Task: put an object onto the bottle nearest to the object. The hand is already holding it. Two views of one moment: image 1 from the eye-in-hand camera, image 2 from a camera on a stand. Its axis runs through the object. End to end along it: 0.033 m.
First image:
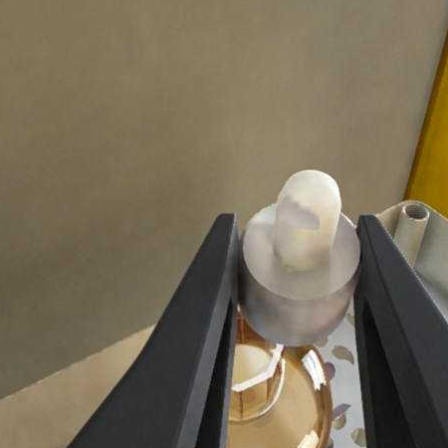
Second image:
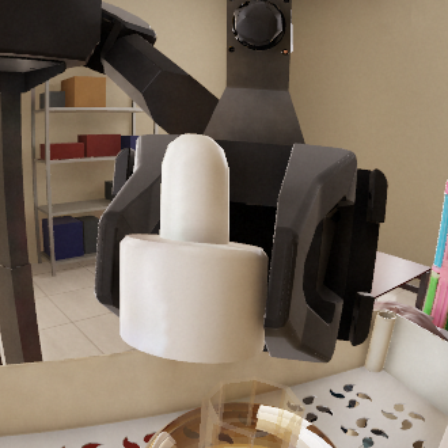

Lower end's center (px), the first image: (293, 288)
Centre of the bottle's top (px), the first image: (240, 346)
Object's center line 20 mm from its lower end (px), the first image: (296, 237)
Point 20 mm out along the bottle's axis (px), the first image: (237, 289)
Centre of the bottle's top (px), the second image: (253, 403)
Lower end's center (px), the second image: (192, 337)
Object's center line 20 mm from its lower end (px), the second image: (204, 218)
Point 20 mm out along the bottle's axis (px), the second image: (265, 309)
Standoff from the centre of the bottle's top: 0.0153 m
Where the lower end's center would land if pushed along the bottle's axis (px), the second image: (189, 408)
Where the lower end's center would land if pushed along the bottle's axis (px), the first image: (290, 330)
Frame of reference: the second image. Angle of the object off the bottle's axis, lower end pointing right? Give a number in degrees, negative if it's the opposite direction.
-2.8
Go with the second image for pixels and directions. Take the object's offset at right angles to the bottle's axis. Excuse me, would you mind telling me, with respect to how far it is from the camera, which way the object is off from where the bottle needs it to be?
Too near the camera
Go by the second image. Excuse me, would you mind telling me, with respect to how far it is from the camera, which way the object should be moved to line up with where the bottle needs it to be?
Farther from the camera
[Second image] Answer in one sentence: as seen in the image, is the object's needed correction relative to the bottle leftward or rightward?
Its needed correction is rightward.
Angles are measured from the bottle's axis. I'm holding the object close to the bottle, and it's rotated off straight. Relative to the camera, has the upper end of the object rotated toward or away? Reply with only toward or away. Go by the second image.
away
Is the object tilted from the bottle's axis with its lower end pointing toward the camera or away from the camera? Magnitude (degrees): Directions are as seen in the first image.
Away, 11.9°
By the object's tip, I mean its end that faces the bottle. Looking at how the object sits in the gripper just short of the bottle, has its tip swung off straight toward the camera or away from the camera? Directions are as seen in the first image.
Its tip has swung 11.9° away from the camera.
